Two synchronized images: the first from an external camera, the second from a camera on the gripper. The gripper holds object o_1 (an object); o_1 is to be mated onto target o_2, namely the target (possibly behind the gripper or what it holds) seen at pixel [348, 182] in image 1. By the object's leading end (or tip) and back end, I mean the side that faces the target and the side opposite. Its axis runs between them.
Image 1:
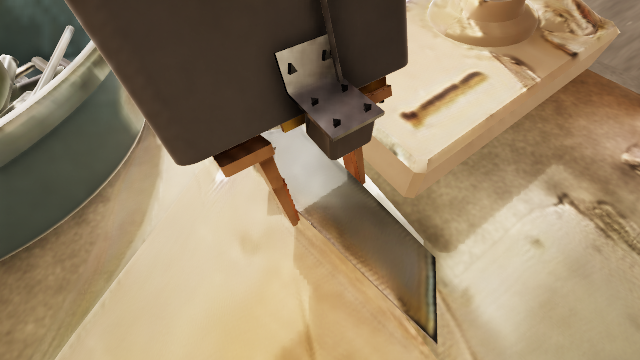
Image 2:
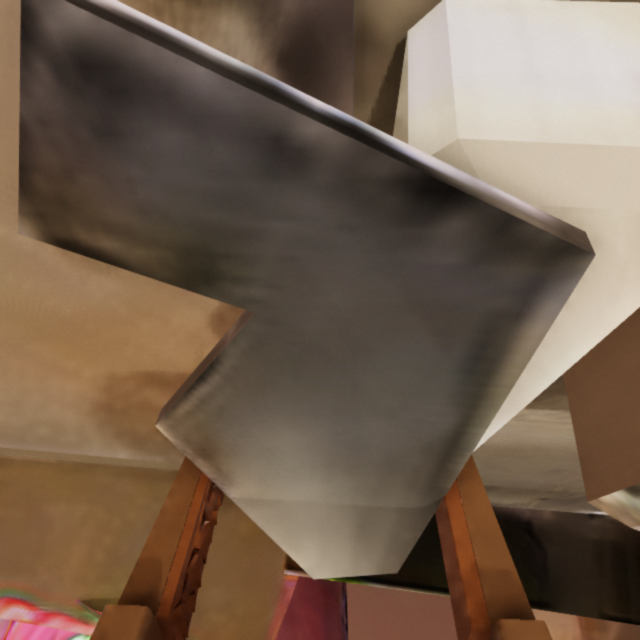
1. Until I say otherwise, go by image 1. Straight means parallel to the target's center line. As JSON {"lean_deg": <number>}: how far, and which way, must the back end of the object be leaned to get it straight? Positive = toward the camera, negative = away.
{"lean_deg": 8}
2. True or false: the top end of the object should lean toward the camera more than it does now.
True
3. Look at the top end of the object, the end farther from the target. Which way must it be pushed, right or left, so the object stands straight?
Right
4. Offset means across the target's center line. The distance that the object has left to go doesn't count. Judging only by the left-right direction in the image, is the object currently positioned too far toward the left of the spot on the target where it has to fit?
Yes
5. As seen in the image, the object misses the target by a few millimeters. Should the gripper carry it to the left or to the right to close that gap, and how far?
To the right, 15.2 mm
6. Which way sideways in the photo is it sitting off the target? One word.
left
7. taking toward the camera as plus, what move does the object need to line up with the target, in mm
-25.4 mm
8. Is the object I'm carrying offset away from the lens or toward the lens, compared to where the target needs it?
It's offset toward the lens.
